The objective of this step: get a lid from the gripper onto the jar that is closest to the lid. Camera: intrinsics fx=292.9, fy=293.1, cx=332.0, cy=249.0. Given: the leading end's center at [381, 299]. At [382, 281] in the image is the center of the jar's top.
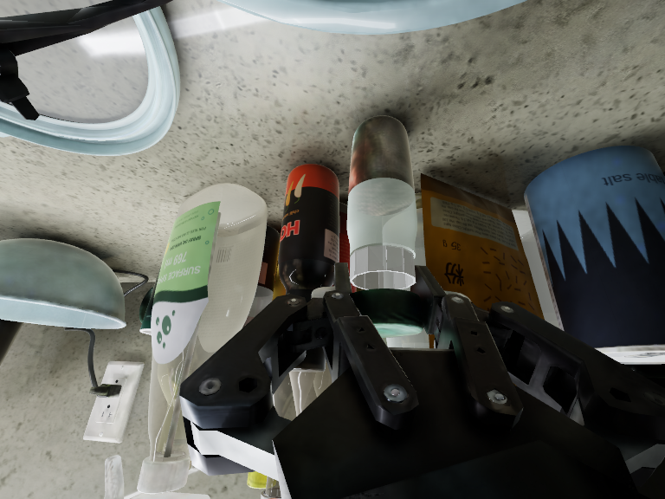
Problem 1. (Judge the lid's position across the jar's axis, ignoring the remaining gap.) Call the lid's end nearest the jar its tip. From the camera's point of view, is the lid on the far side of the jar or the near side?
The far side

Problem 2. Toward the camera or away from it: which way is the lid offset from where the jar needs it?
Away

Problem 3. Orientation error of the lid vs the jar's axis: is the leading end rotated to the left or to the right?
left

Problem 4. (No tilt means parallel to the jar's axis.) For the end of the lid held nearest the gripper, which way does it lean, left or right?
right

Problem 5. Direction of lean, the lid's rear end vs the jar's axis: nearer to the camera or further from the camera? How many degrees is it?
nearer, 0.9°

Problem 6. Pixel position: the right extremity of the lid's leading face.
[421, 298]

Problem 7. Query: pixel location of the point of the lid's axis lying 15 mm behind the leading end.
[383, 327]

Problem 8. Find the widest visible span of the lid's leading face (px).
76 px

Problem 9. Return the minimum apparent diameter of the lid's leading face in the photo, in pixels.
21 px

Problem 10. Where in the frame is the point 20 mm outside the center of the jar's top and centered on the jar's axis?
[383, 318]

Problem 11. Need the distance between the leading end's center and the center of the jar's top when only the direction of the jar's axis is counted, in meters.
0.0092 m

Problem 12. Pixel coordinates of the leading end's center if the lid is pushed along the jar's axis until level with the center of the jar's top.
[381, 283]

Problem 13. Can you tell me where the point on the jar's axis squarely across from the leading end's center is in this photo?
[383, 298]

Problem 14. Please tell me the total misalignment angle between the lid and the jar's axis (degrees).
1.9°
